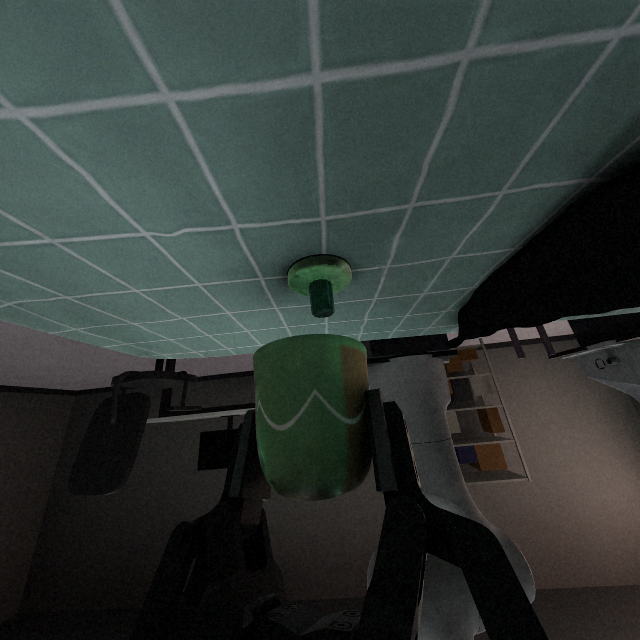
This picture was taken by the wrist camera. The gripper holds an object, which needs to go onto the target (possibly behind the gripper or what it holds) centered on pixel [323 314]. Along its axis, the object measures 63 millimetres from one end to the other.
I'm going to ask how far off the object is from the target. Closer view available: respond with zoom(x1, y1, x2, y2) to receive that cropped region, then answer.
zoom(200, 240, 400, 440)
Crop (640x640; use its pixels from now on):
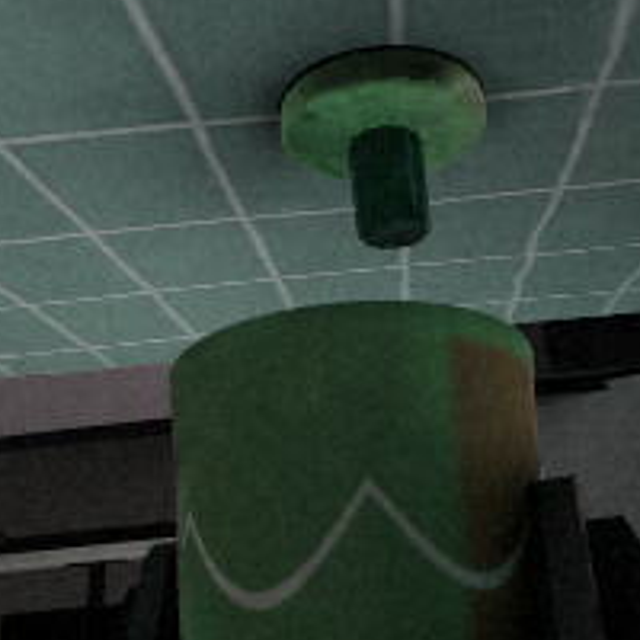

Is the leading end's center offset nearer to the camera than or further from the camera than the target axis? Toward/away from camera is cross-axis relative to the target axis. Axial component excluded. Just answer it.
further

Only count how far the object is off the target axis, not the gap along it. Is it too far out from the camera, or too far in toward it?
Too far out from the camera, 3 mm.

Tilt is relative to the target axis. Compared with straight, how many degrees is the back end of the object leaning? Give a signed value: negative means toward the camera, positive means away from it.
-6°

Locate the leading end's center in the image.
(352, 370)

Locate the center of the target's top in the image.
(394, 238)

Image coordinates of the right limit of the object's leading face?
(529, 354)

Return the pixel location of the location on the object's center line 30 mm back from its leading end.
(366, 558)

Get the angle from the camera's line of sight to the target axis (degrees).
68°

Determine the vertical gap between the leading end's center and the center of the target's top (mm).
22 mm

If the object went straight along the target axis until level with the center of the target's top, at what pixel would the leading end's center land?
(343, 248)
